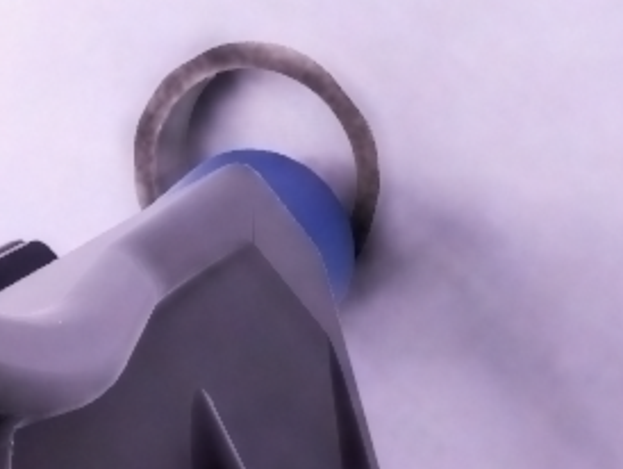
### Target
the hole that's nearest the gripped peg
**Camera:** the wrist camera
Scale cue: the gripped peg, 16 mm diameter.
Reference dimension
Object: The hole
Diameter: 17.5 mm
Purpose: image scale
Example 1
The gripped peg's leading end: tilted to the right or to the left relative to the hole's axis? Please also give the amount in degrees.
Left, 3.4 degrees

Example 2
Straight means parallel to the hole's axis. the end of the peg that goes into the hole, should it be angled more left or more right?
right

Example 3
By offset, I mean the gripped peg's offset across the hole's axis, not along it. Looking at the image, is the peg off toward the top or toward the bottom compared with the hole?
It's off toward the bottom of the image.

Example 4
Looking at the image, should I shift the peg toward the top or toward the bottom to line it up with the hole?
Shift it toward the top of the image.

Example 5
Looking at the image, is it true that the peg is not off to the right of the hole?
No

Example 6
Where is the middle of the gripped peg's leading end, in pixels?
(259, 244)

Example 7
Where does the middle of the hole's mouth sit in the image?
(253, 173)

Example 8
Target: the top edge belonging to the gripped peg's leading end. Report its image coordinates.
(258, 147)

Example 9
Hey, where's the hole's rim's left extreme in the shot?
(152, 164)

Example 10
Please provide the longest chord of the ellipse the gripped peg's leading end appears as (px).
200 px

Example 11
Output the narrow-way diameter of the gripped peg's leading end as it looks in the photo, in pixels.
182 px

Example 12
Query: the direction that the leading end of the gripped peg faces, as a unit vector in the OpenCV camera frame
[0.30, -0.12, 0.95]

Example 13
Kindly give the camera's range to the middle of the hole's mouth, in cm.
18.1 cm

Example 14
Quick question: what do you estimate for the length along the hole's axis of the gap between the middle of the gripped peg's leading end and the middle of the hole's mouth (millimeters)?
3 mm

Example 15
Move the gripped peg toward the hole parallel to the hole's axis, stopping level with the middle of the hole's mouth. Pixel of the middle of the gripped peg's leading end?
(270, 235)

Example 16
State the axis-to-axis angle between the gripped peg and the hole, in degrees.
3.6 degrees
